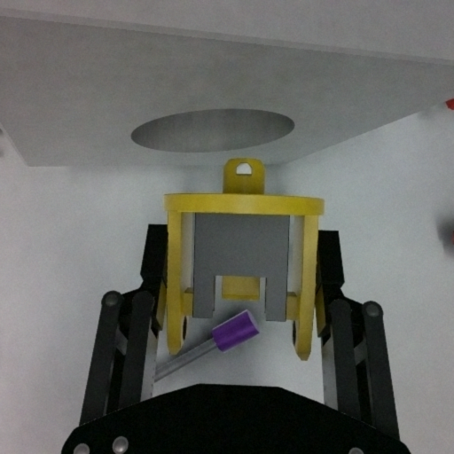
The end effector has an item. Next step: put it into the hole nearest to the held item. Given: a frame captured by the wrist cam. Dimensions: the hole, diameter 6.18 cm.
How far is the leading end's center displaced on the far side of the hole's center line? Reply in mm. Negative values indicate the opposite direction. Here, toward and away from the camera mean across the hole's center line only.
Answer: -1.9

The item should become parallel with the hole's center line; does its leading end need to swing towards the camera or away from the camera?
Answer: away

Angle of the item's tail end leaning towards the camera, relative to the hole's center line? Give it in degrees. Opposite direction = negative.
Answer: -3

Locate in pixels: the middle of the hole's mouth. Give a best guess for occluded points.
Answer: (213, 134)

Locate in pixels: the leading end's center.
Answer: (244, 160)

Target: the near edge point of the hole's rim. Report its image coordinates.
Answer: (207, 109)

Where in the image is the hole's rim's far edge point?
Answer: (217, 151)

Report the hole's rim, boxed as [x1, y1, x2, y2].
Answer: [131, 108, 294, 152]

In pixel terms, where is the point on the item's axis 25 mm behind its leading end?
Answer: (242, 226)

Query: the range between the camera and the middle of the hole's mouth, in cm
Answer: 15.5 cm

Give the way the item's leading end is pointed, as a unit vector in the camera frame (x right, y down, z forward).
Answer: [0.03, -1.00, -0.04]

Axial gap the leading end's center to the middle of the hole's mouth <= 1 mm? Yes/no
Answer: no

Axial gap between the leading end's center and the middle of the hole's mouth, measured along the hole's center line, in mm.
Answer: 11.0 mm

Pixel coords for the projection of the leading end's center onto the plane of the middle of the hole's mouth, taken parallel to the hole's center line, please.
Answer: (242, 131)
